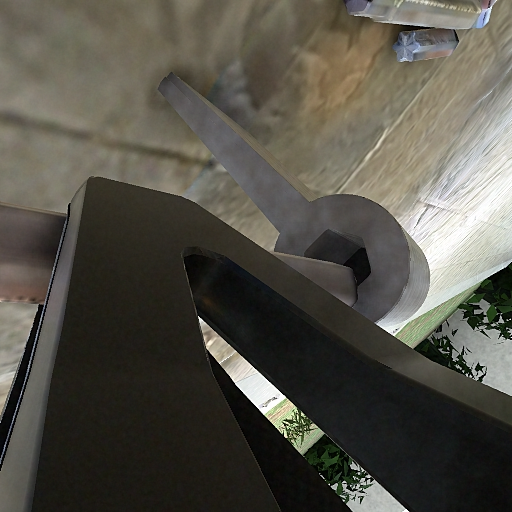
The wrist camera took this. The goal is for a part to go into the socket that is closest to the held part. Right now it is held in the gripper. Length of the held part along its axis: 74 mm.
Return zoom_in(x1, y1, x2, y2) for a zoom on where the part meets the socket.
zoom_in(260, 170, 450, 360)
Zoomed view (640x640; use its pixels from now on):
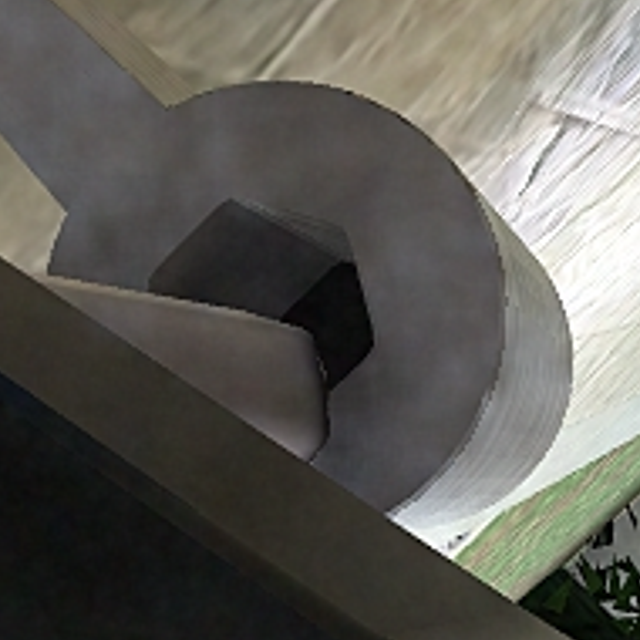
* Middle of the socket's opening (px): (257,311)
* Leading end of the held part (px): (259,408)
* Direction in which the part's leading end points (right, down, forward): [0.73, 0.12, 0.67]
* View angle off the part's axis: 38°
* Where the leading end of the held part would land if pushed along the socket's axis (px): (276,410)
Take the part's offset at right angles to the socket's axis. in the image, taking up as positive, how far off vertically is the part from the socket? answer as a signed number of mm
-5.6 mm
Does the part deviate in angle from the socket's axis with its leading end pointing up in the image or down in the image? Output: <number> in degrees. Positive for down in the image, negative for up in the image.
3
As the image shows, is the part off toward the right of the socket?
Yes
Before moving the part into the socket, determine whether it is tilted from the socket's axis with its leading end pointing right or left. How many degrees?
23° right
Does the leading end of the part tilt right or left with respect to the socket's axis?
Right
